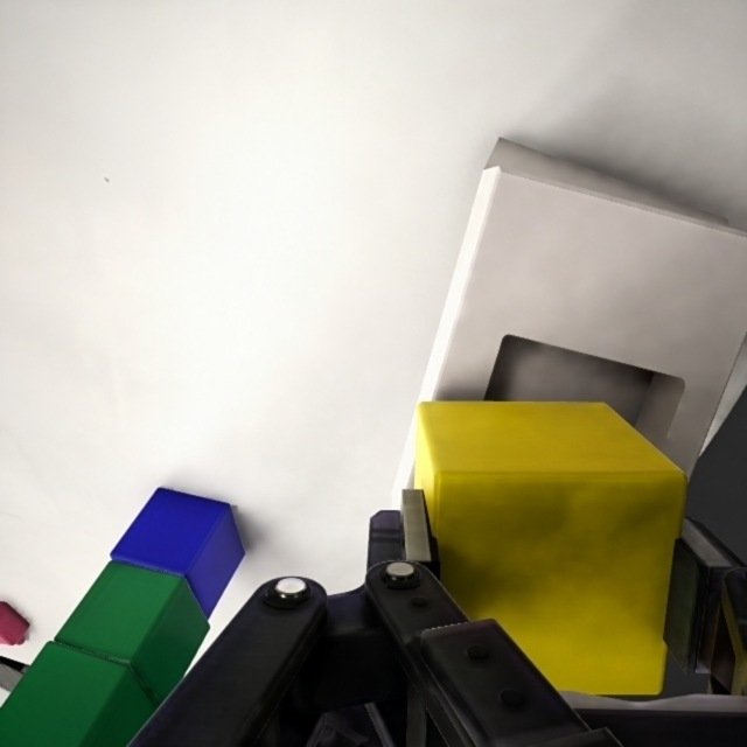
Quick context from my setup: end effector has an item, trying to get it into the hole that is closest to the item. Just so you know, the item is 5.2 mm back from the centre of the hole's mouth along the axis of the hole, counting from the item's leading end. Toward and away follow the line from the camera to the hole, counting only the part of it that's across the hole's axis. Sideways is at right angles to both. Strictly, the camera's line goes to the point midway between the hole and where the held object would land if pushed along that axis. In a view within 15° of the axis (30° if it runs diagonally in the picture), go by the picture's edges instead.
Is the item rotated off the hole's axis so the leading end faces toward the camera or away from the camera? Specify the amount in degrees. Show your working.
If it were straight, the item would be seen about 25° from end-on
It's seen about 25° from end-on
Its tail end leans 25 - 25 = 0°
So: 0°

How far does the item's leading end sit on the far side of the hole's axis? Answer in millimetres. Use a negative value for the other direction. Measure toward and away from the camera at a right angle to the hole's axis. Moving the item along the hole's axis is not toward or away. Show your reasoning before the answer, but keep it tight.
Leading end at [506, 490], hole at [566, 445]
Gap along the axis ≈ 5.2 mm
Pushed straight in, it lands at [503, 483]
Its miss has a component of 4.4 px away from the camera
Scale that way ≈ 3.43 px/mm
Offset = 4.4 / 3.43 = 1.3 mm
So: +1.3

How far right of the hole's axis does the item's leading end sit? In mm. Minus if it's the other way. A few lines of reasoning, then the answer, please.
Leading end at [506, 490], hole at [566, 445]
Gap along the axis ≈ 5.2 mm
Pushed straight in, it lands at [503, 483]
Its miss has a component of 73.0 px left
Scale that way ≈ 3.72 px/mm
Offset = 73.0 / 3.72 = 19.6 mm
So: -19.6

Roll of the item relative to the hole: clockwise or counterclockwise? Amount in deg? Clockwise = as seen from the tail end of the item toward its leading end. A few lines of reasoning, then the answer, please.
Across its leading end, its midline runs from [414, 489] to [599, 491]
Matched to the hole, that would run from [417, 468] to [595, 512]
So it's rolled about 14° counterclockwise
So: counterclockwise, 14°
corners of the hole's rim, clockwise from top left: [503, 332], [688, 379], [623, 549], [450, 507]
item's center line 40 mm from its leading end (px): [540, 565]
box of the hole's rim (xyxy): [450, 332, 688, 549]
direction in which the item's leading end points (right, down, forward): [0.01, -0.24, 0.97]
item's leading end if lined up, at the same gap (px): [571, 451]
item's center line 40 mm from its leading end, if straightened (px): [539, 567]
